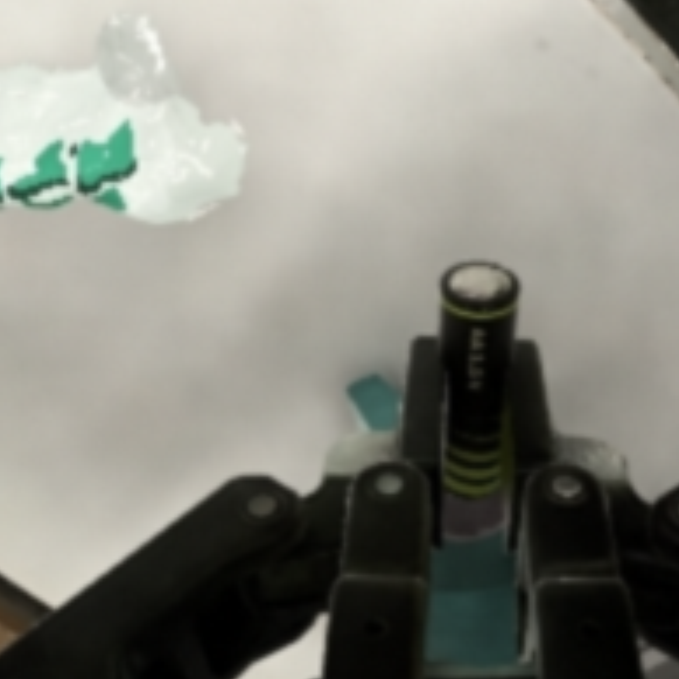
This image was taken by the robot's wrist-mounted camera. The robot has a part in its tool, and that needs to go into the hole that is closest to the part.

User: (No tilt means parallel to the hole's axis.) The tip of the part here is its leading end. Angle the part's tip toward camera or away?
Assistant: toward
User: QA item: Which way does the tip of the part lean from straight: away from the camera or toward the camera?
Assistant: The tip leans 5° away from the camera.
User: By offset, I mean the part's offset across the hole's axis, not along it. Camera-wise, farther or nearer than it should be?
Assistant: Nearer
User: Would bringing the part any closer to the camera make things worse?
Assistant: Yes
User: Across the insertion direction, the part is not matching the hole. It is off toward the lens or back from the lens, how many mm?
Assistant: Toward the lens, 3 mm.
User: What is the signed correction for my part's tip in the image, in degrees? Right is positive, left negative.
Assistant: 12°
